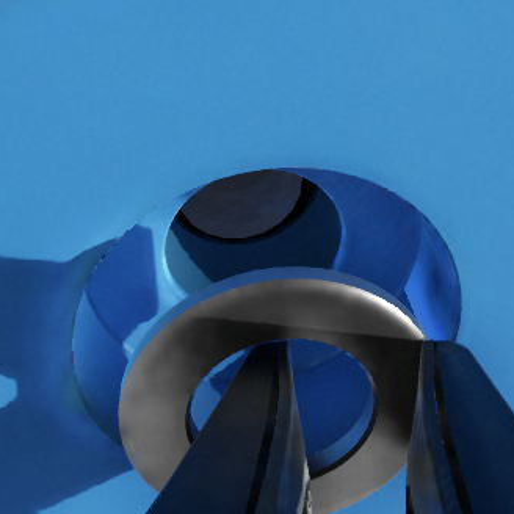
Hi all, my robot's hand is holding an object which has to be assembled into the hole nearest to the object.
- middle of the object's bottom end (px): (280, 392)
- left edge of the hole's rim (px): (76, 383)
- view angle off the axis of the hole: 42.0°
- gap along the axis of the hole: 0.0083 m
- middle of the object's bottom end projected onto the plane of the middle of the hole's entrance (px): (269, 333)
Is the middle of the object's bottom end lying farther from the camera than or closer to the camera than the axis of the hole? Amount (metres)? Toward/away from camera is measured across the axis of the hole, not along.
0.0005 m closer
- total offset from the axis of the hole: 0.0006 m
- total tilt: 3.3°
